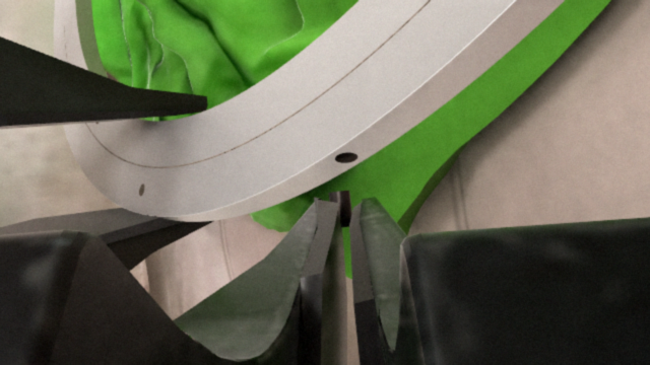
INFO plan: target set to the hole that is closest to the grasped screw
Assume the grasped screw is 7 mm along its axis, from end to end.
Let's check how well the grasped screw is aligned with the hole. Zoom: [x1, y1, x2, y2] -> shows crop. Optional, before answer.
[270, 110, 400, 240]
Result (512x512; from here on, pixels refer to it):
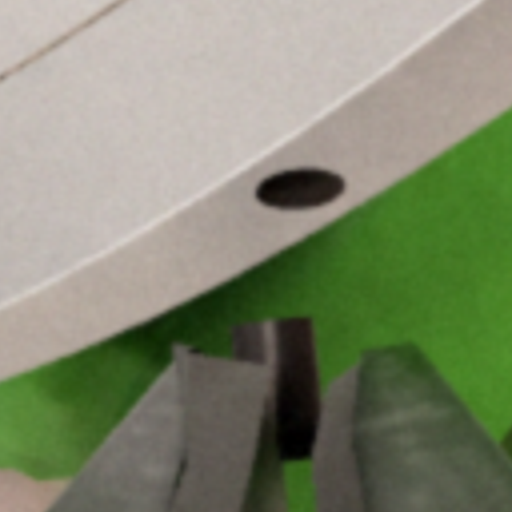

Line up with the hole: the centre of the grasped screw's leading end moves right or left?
Right

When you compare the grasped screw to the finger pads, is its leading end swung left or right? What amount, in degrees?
2.9° left

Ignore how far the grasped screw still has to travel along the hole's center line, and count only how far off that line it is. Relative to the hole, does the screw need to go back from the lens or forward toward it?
Forward toward the lens, 5.3 mm.

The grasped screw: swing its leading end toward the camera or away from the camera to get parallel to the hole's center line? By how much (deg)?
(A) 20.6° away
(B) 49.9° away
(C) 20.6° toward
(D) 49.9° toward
A
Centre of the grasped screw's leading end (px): (271, 322)
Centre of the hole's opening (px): (300, 189)
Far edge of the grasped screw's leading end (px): (271, 324)
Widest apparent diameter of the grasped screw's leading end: 82 px
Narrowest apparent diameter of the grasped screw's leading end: 5 px
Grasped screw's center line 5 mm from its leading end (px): (282, 420)
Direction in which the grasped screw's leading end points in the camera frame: [-0.11, -0.99, 0.08]
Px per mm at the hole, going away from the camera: 9.1
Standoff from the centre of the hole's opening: 4.7 mm
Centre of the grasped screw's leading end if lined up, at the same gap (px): (309, 274)
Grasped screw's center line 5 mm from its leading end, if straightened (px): (279, 413)
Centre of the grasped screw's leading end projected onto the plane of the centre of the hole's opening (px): (263, 239)
